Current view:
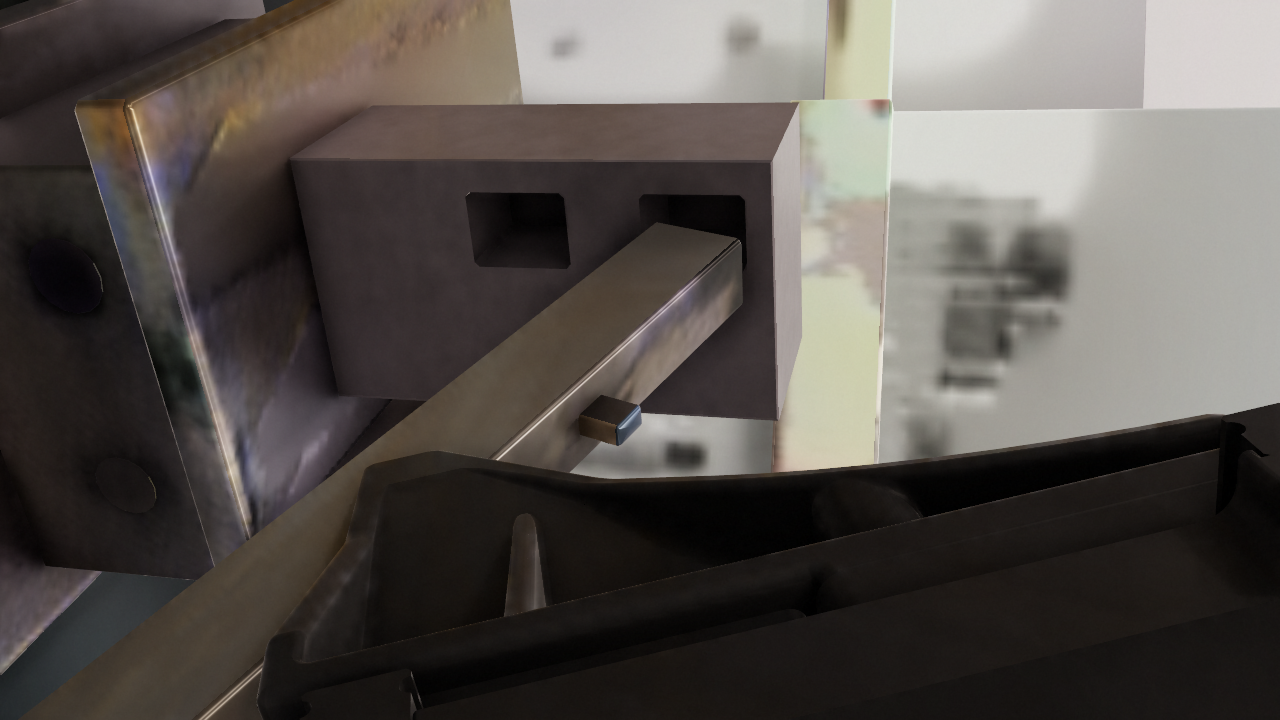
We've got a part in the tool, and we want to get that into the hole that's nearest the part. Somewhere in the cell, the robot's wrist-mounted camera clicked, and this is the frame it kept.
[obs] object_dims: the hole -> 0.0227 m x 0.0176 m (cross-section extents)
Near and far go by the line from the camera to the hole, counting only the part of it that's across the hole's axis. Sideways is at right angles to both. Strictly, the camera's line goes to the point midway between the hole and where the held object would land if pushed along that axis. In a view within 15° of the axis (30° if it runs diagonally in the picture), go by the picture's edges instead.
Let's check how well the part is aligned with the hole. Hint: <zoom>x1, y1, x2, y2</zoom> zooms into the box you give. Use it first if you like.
<zoom>460, 140, 820, 500</zoom>
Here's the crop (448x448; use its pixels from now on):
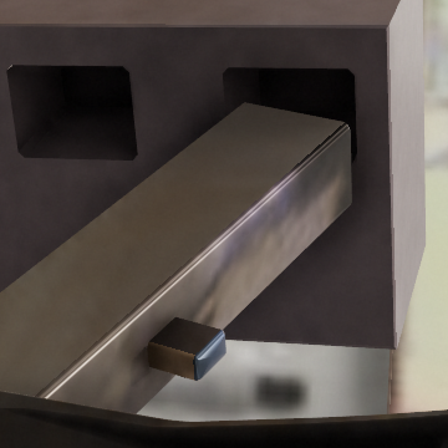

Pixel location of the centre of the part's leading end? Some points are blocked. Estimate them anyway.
(298, 152)

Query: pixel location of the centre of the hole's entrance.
(290, 117)

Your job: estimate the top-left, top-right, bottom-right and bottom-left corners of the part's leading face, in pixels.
(242, 99), (353, 120), (354, 206), (246, 182)

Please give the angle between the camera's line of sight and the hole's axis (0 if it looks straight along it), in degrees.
24

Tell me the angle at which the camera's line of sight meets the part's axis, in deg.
39

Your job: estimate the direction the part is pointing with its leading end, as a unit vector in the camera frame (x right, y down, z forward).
[0.51, -0.47, 0.72]

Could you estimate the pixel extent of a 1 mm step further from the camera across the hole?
5.4

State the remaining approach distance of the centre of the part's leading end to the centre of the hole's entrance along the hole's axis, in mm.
3.5 mm

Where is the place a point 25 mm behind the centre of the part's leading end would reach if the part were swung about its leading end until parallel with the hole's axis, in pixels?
(267, 213)

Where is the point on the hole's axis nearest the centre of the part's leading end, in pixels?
(286, 124)

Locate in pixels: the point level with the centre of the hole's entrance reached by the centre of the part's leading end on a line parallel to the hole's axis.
(302, 144)

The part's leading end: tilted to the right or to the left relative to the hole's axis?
Right

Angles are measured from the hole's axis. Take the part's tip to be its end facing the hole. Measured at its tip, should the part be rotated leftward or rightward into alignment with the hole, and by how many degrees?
Leftward, 13°

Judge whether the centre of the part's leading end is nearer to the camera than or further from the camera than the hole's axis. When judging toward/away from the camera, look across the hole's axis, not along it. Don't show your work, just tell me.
Further

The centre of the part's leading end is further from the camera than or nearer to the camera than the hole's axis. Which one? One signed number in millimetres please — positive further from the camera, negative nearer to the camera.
3.5

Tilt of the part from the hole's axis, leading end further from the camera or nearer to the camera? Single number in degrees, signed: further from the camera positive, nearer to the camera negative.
-12

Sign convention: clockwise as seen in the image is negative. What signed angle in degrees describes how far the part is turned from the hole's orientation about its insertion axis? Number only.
-2

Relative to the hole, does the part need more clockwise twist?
No.

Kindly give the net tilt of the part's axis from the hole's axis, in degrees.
18
